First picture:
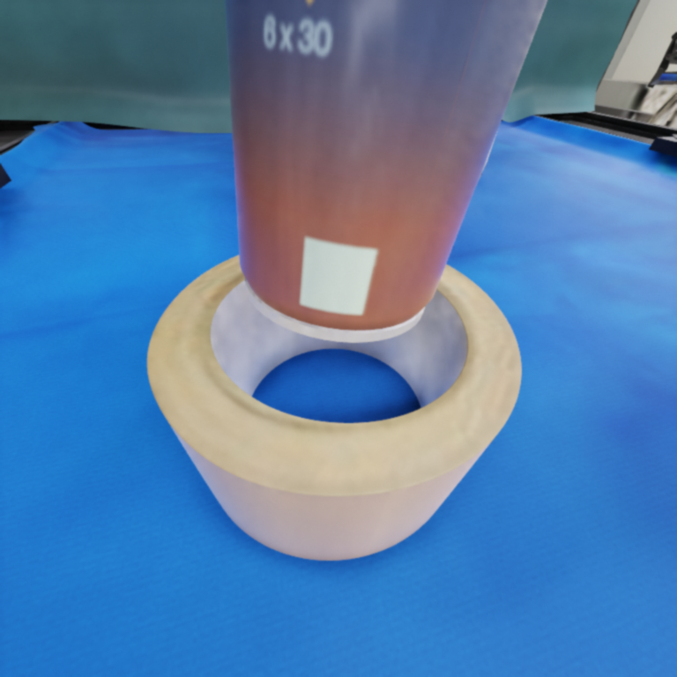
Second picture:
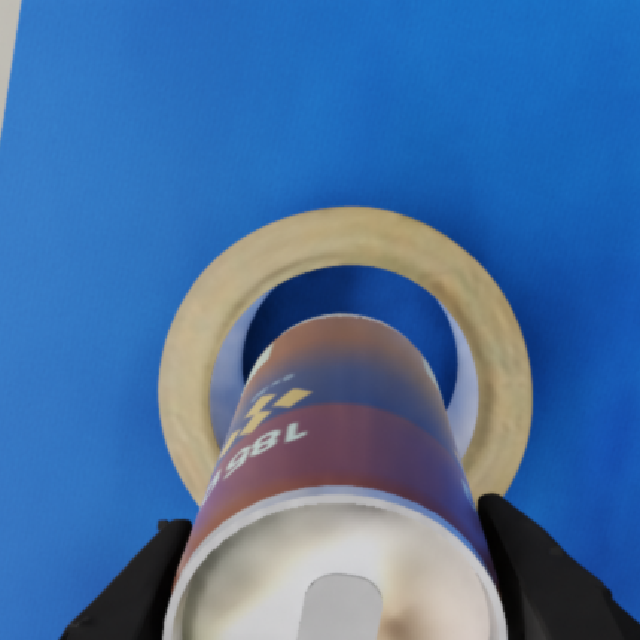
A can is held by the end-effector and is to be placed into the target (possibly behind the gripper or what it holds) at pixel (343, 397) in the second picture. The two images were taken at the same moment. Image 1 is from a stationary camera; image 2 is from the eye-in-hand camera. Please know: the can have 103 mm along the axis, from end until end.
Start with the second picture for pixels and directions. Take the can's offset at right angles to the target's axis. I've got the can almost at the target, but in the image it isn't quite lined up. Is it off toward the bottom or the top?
top
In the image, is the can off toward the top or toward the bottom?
Top
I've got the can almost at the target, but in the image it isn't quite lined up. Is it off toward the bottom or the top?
top
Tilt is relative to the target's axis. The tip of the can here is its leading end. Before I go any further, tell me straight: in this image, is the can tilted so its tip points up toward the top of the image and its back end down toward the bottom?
Yes
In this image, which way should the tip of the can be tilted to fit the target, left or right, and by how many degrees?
Right, 2 degrees
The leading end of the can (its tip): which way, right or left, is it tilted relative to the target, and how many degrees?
Left, 2°
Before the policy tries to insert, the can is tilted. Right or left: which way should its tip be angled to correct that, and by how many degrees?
Right, 2 degrees
